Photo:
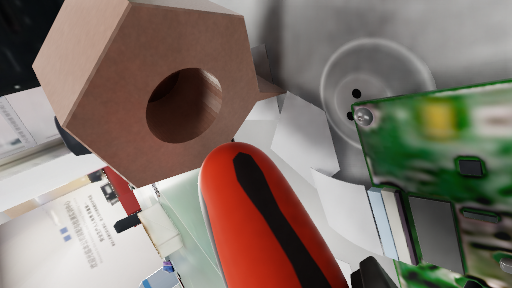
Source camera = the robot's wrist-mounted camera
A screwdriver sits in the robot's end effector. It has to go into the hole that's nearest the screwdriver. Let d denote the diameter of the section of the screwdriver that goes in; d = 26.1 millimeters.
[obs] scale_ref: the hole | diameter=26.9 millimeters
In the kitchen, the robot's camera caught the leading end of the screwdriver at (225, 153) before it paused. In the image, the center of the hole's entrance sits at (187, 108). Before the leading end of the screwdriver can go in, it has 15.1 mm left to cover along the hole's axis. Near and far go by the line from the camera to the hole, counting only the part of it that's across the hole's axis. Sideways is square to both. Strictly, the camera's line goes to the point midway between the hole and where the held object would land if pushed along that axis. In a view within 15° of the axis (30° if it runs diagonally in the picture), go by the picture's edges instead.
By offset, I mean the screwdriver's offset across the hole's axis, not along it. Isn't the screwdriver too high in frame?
No
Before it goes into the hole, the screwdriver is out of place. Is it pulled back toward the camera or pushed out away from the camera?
Pushed out
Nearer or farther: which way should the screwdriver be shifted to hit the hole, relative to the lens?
Nearer
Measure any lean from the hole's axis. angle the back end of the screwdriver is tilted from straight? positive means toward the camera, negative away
+2°
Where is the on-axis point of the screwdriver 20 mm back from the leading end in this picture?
(249, 205)
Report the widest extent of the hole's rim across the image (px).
85
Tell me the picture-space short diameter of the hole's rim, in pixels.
66
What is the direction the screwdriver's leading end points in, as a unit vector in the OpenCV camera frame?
[-0.41, -0.71, 0.56]
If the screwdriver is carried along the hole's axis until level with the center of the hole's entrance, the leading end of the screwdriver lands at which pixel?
(200, 130)
